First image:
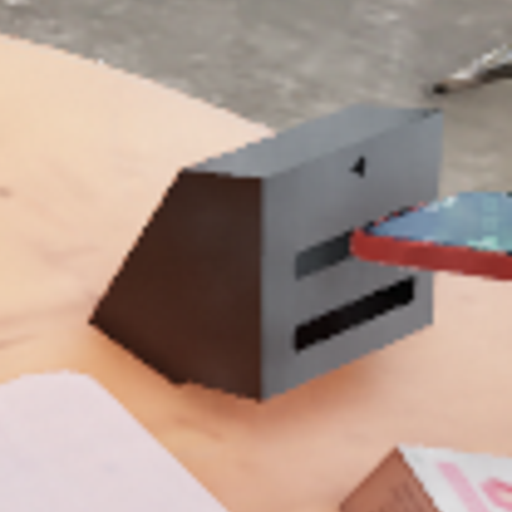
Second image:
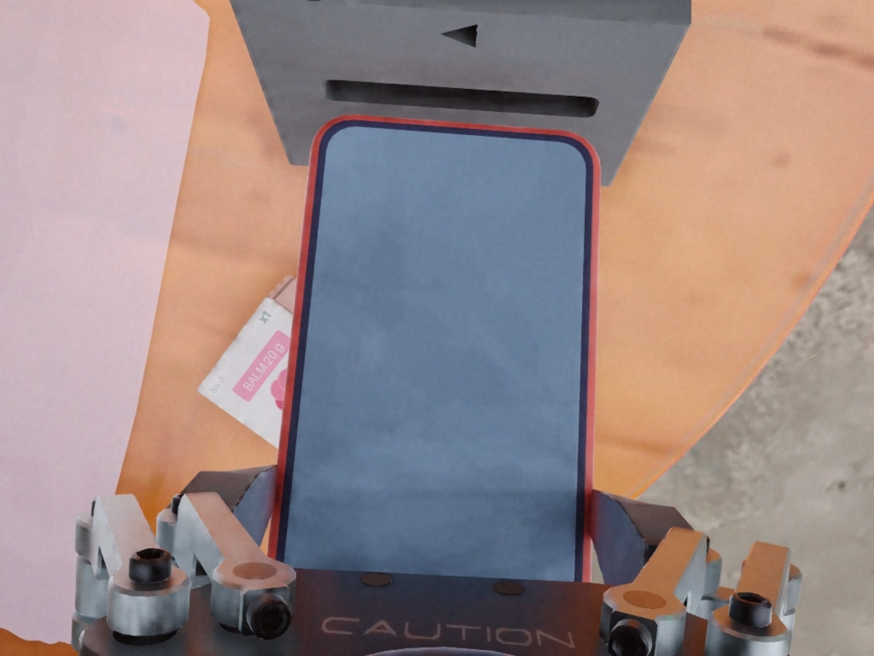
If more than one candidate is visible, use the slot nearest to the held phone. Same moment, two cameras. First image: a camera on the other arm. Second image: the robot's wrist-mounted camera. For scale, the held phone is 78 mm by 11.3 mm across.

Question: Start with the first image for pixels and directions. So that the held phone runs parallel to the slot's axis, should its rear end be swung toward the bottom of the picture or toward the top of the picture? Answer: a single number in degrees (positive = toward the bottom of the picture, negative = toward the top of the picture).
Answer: 1
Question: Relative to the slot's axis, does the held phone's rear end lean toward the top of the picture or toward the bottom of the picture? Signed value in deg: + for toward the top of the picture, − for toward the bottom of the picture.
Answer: 1
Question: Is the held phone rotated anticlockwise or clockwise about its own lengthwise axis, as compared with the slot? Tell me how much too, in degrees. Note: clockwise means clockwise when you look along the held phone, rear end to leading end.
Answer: clockwise, 1 degree
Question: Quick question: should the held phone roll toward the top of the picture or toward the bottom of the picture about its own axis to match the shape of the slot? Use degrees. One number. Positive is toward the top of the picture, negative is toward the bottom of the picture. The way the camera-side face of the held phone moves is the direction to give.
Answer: -1
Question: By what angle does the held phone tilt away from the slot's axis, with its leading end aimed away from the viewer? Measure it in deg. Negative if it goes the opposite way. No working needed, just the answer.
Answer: 0
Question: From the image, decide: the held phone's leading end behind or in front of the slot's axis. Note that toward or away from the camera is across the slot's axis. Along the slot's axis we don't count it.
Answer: in front
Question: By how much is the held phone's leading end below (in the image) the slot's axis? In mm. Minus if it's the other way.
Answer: -10
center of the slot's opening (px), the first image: (357, 241)
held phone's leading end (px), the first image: (400, 222)
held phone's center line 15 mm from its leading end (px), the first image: (446, 227)
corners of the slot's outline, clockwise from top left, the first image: (294, 253), (419, 202), (417, 229), (294, 281)
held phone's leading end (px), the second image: (458, 128)
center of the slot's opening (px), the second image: (460, 98)
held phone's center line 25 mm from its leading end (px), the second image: (452, 213)
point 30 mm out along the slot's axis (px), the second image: (453, 196)
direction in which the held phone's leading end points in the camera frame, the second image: [0.07, -0.97, 0.24]
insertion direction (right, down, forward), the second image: [0.07, -0.97, 0.23]
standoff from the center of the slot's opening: 15 mm
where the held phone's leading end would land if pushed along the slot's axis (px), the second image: (461, 79)
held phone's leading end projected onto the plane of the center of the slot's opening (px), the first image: (358, 217)
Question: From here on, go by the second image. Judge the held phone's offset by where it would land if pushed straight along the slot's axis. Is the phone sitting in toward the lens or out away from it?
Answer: in
